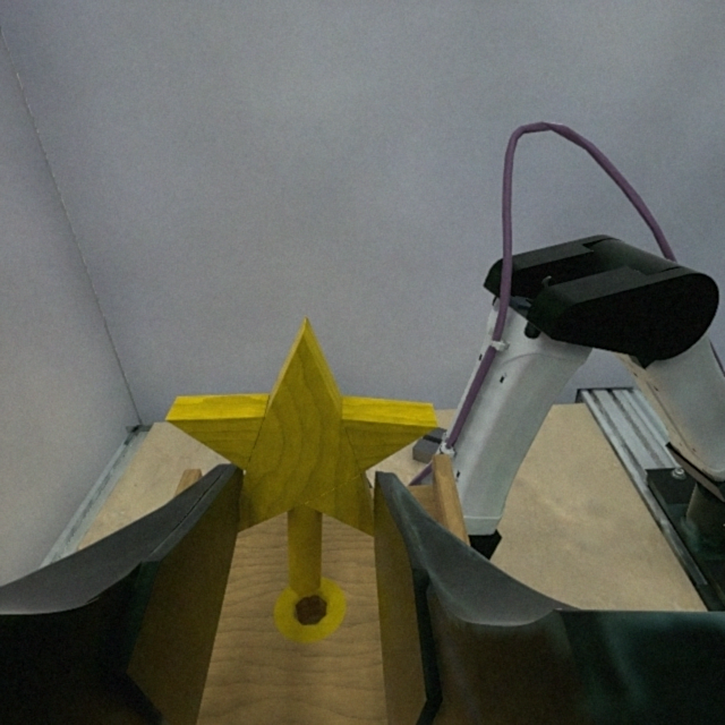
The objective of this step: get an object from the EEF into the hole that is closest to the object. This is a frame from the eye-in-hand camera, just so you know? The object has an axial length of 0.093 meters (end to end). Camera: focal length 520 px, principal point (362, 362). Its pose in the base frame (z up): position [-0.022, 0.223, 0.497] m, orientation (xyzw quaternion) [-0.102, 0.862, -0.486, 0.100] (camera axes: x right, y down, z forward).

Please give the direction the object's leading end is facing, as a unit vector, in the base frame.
[0.11, 0.06, -0.99]
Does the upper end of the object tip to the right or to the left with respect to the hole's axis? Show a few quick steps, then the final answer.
Leading end at (305, 586)
50 mm back along its center line: (304, 465)
If it were straight, that would be at (281, 469)
The difference has a component of 23.6 px to the right
At about 3.71 px/mm, that's 23.6 / 3.71 = 6.4 mm
Its upper end leans asin(6.4 / 50) = 7° that way, so its leading end points to the left
=> Right
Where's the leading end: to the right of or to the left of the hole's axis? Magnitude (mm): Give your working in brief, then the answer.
Leading end at (305, 586), hole at (310, 607)
Gap along the axis ≈ 11.1 mm
Pushed straight in, it lands at (309, 608)
Its miss has a component of 0.5 px to the left
Scale that way ≈ 3.08 px/mm
Offset = 0.5 / 3.08 = 0.2 mm
=> Left, 0.2 mm
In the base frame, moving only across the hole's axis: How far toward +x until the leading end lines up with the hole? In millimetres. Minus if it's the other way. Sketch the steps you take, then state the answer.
Move to the right ≈ 0.2 mm, along [-0.86, -0.51, 0.00]
Move away from the viewer ≈ 0.1 mm, along [0.51, -0.86, 0.00]
x: 0.2 × -0.86 + 0.1 × 0.51 = -0.1 mm
=> -0.1
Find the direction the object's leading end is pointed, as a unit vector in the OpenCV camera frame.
[-0.05, 0.88, 0.48]
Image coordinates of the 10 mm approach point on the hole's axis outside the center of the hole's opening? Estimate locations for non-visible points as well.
(306, 588)
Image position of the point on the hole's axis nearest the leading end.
(305, 586)
